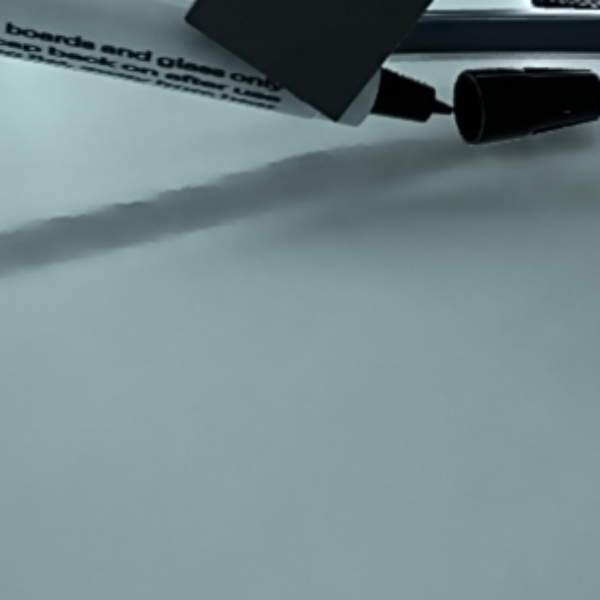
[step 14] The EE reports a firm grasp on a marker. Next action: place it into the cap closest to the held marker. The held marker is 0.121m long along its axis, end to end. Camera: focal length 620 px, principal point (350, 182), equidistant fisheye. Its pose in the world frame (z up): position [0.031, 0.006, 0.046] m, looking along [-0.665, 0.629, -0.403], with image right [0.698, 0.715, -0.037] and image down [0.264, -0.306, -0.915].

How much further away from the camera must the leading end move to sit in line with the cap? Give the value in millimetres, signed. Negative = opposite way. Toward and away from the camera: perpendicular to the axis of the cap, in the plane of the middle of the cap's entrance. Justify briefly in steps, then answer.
Leading end at (451, 110), cap at (467, 108)
Gap along the axis ≈ 3.9 mm
Pushed straight in, it lands at (468, 108)
Its miss has a component of 0.7 px closer to the camera
Scale that way ≈ 2.01 px/mm
Offset = 0.7 / 2.01 = 0.3 mm
Answer: 0.3

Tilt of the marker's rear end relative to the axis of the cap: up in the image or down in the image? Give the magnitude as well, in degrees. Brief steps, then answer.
Leading end at (451, 110)
50 mm back along its center line: (207, 49)
If it were straight, that would be at (201, 141)
The difference has a component of 87.1 px up in the image
At about 5.49 px/mm, that's 87.1 / 5.49 = 15.9 mm
Its rear end leans asin(15.9 / 50) = 19° that way, so its leading end points down in the image
Answer: up, 19°

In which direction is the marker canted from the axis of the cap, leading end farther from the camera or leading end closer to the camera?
farther

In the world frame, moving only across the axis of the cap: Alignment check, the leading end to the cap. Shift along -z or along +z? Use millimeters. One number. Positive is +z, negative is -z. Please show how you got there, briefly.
Move down in the image ≈ -0.1 mm, along [0.28, -0.16, -0.95]
Move farther from the camera ≈ 0.3 mm, along [-0.83, 0.46, -0.32]
z: -0.1 × -0.95 + 0.3 × -0.32 = 0.0 mm
Answer: 0.0

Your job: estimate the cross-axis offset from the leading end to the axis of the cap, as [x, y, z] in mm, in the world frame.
[-0.3, 0.2, 0.0]

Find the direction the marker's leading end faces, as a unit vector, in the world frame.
[0.43, 0.83, -0.35]

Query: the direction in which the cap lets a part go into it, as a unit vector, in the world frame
[0.49, 0.87, 0.00]
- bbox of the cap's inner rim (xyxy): [454, 75, 482, 140]
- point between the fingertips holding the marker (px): (253, 51)
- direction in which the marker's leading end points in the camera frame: [0.91, 0.17, 0.38]
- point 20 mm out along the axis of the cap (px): (375, 118)
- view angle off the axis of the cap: 66°
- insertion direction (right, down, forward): [0.97, -0.14, 0.22]
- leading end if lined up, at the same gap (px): (450, 110)
